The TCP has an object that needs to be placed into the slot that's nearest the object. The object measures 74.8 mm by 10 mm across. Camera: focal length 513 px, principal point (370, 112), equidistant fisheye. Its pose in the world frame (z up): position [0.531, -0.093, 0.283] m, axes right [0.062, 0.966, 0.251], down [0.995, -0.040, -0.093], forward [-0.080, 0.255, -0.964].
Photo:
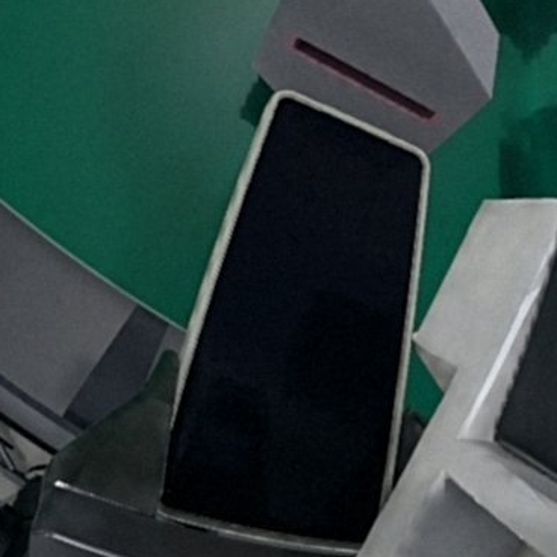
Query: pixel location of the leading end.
(353, 124)

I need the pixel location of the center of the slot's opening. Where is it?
(364, 81)

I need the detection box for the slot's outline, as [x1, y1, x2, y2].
[290, 36, 437, 123]

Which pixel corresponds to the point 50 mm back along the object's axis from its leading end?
(330, 225)

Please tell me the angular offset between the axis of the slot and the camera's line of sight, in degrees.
47°

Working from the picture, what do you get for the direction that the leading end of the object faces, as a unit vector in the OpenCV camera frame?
[0.15, -0.73, 0.67]

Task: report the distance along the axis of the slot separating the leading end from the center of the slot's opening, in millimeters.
30.3 mm

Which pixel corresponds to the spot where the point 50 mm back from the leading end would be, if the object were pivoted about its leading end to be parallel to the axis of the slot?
(316, 223)

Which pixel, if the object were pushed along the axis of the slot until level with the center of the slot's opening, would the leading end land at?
(370, 76)

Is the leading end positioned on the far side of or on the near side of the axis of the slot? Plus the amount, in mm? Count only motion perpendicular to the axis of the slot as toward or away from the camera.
Near side, 4.6 mm

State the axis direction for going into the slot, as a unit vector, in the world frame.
[-0.76, 0.44, -0.48]

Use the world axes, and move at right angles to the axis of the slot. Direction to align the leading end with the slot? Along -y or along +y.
-y

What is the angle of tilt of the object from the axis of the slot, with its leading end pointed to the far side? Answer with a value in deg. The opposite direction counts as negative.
3

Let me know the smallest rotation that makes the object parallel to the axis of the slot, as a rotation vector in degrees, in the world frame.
[4, 2, -4]

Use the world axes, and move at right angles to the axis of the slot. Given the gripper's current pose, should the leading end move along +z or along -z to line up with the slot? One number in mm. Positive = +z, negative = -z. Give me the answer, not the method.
-4.3

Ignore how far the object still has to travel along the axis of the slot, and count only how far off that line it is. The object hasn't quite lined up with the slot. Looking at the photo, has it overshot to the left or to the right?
It has overshot to the right.

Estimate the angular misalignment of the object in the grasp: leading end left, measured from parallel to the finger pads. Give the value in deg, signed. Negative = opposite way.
0

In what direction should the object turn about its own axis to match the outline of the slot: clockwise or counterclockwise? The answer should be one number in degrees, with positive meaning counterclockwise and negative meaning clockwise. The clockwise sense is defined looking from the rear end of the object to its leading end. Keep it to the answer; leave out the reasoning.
1

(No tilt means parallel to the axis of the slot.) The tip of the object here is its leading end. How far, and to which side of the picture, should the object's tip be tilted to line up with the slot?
6° to the right

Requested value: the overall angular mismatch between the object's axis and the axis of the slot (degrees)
6°
